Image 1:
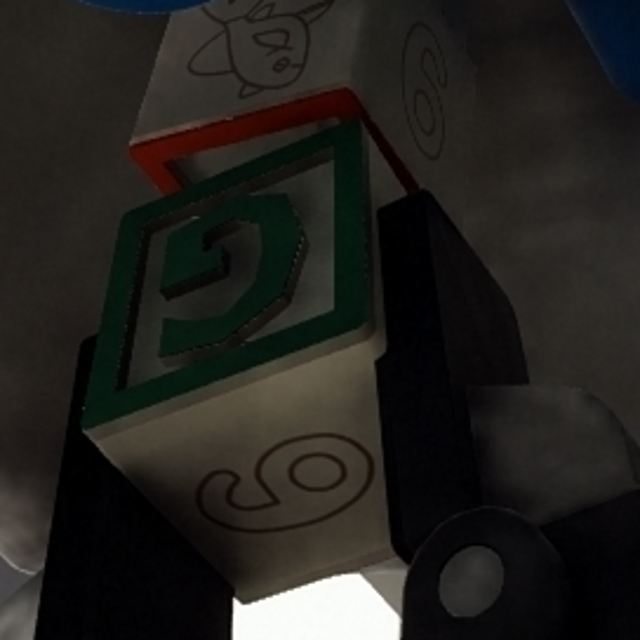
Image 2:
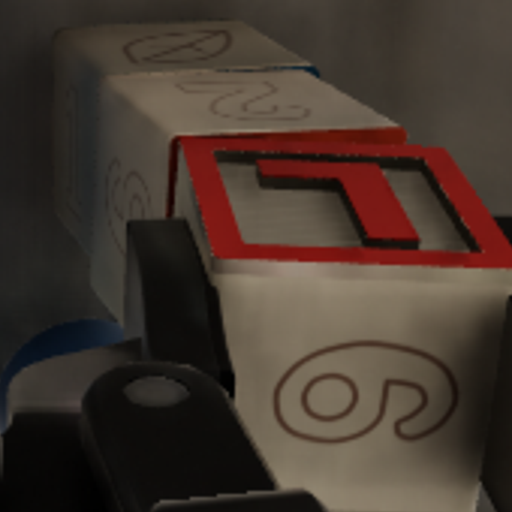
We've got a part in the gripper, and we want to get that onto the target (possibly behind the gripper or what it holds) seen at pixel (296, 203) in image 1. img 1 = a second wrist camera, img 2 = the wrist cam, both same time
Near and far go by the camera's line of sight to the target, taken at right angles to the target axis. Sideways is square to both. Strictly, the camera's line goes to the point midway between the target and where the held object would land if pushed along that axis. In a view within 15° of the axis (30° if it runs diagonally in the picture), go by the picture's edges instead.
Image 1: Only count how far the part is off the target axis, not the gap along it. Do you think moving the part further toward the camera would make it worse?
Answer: No
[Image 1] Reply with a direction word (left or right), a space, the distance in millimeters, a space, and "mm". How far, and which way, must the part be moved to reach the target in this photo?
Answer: left 2 mm
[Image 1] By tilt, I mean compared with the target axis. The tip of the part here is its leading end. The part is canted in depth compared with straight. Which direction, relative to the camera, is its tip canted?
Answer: Away from the camera
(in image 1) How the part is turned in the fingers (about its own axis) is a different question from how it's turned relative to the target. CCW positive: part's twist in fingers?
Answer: -2.7°
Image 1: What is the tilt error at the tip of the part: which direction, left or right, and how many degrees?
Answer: Left, 6.5°
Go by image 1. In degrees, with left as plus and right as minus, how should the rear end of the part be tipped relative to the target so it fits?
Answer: +6.5°
